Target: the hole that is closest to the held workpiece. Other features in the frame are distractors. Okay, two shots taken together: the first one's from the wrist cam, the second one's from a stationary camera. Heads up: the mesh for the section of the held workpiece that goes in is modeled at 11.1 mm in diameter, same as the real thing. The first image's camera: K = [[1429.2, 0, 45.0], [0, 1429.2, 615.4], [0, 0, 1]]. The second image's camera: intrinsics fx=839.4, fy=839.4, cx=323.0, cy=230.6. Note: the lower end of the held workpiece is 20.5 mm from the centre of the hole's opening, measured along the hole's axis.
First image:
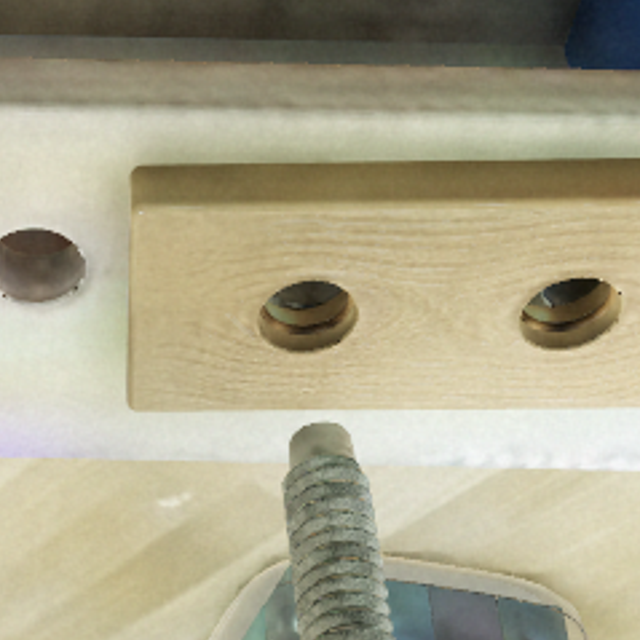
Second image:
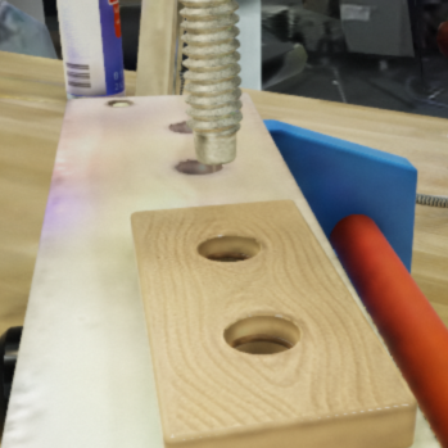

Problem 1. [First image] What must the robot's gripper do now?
Shift the held workpiece 2.3 mm to the near side. Then push it straight in.
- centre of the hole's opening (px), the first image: x=307, y=318
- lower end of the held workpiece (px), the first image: x=319, y=439
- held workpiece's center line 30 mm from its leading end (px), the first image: x=343, y=627
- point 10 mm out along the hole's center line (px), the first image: x=313, y=370
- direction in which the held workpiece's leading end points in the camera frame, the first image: [0.00, -0.84, 0.55]
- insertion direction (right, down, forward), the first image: [0.02, -0.83, 0.56]
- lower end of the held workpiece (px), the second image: x=216, y=159
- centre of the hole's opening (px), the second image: x=229, y=247
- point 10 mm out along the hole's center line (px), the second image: x=228, y=205
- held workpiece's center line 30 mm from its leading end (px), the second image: x=209, y=11
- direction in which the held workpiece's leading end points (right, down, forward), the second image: [-0.01, 0.90, 0.43]
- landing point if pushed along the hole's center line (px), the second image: x=219, y=248
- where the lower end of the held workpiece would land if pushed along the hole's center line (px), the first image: x=307, y=330
